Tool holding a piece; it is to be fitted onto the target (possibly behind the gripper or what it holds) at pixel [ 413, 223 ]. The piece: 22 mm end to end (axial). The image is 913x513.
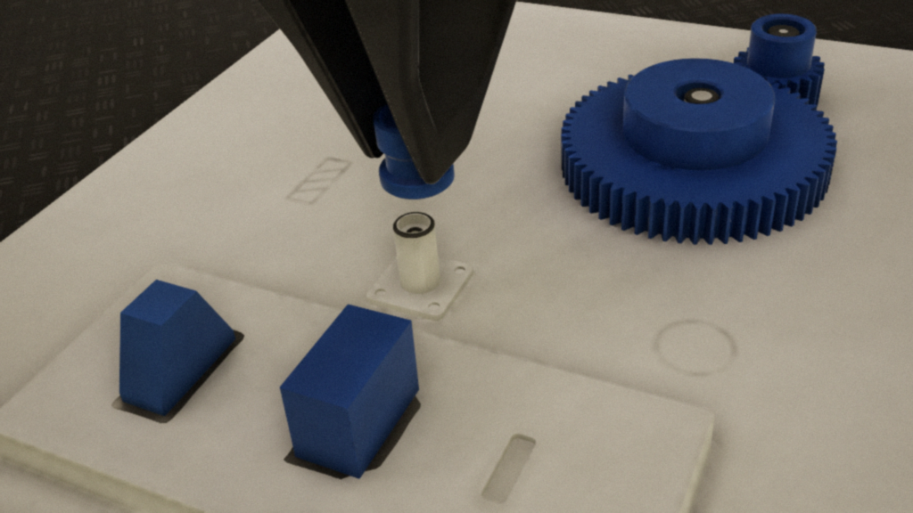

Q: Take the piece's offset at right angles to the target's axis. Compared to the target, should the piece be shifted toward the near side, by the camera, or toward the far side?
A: Toward the near side, 2.5 mm.

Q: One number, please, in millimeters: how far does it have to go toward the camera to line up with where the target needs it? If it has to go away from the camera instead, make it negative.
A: +2.5 mm

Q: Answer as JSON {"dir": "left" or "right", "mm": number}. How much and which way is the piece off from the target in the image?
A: {"dir": "right", "mm": 1.8}
